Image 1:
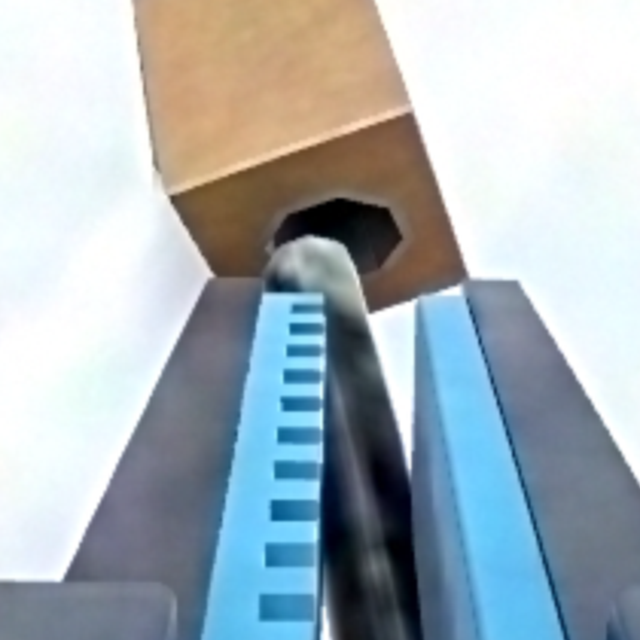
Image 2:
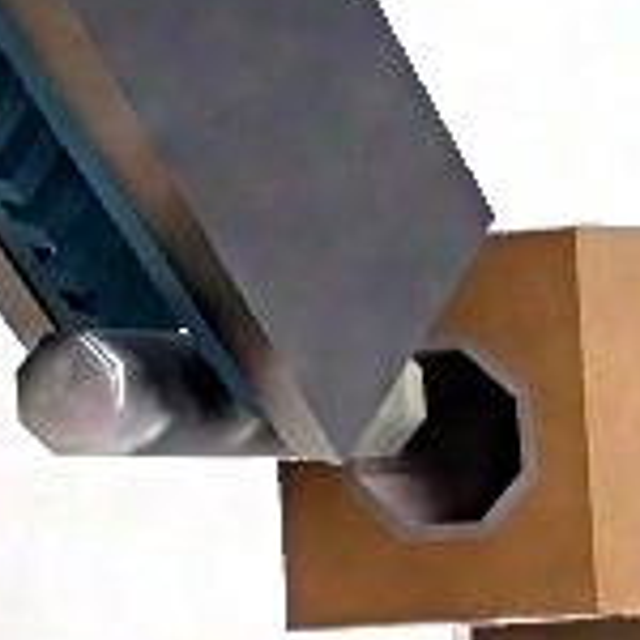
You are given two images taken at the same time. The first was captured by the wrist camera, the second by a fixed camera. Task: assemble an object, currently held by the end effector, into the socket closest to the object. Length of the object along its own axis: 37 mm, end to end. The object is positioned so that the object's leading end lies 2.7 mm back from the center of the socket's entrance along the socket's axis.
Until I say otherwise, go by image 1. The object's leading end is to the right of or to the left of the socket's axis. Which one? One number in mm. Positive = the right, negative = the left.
-2.5
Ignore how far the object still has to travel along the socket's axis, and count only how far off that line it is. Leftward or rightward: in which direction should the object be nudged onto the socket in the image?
Rightward
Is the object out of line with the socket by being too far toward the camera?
Yes
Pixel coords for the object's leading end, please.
[306, 259]
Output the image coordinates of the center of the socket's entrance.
[334, 243]
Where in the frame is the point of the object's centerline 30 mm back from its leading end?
[380, 609]
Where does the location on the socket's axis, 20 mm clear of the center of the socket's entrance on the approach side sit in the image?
[389, 451]
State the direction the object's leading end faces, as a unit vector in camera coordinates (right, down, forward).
[-0.15, -0.87, 0.48]
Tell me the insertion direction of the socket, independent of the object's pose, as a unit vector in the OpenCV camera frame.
[-0.17, -0.86, 0.48]
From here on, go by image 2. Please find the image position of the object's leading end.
[376, 397]
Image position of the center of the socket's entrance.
[435, 437]
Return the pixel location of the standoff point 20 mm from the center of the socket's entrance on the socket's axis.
[283, 436]
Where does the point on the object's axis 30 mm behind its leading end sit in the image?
[130, 393]
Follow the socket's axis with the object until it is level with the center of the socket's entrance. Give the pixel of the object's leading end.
[397, 398]
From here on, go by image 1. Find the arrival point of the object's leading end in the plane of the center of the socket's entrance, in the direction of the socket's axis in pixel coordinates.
[299, 234]
